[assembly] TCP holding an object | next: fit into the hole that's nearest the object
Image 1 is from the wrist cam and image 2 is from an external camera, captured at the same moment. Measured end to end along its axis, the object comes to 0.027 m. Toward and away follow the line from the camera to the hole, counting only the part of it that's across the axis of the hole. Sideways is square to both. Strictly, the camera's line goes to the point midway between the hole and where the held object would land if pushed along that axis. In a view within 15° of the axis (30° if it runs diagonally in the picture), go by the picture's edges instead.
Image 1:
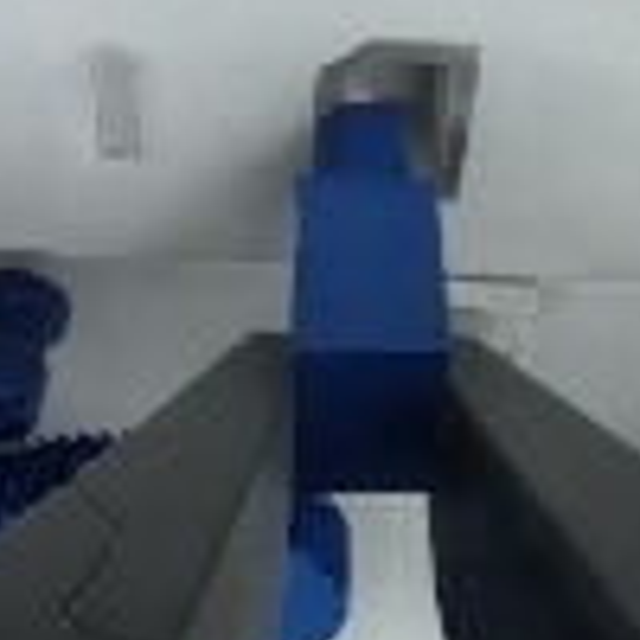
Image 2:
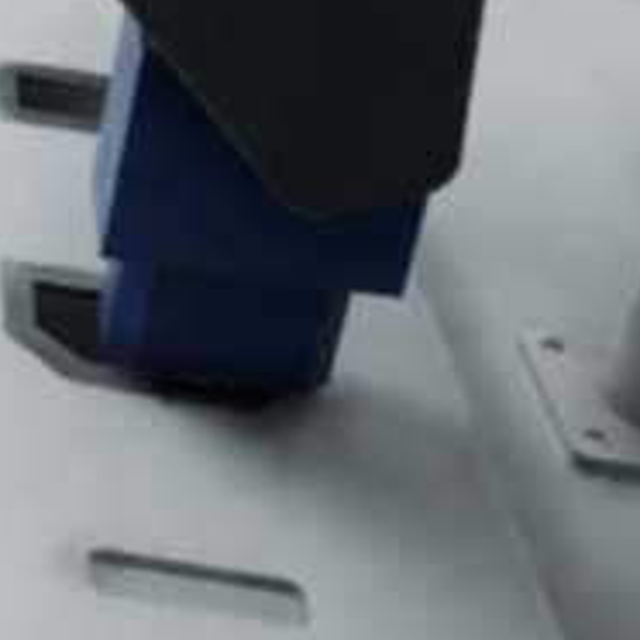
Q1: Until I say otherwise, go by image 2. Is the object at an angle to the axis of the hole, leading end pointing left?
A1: No
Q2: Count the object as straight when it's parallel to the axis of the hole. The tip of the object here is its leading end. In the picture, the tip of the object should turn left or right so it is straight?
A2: left
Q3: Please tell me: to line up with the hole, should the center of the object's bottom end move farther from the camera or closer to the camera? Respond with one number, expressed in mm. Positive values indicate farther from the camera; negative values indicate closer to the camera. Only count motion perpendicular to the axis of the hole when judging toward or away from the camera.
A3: 2.1
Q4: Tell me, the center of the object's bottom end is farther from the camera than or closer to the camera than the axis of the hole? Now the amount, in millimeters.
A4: 2.1 mm closer
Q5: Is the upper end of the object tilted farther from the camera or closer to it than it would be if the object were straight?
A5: farther
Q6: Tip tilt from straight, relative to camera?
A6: 2.2° toward the camera.
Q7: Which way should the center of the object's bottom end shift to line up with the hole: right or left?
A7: Left
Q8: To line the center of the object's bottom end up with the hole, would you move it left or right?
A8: Left
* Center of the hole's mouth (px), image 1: (392, 124)
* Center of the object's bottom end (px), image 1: (357, 162)
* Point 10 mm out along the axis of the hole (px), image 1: (391, 212)
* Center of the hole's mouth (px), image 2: (151, 335)
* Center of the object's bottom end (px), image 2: (212, 352)
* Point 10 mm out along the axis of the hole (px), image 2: (181, 228)
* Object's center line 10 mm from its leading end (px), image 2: (238, 238)
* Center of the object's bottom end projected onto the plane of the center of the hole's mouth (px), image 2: (207, 368)
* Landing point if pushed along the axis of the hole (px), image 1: (357, 149)
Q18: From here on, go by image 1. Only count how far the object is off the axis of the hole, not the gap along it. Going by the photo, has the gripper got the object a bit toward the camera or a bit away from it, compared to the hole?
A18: A bit away from the camera, 3.8 mm.
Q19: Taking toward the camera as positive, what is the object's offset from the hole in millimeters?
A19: -3.8 mm
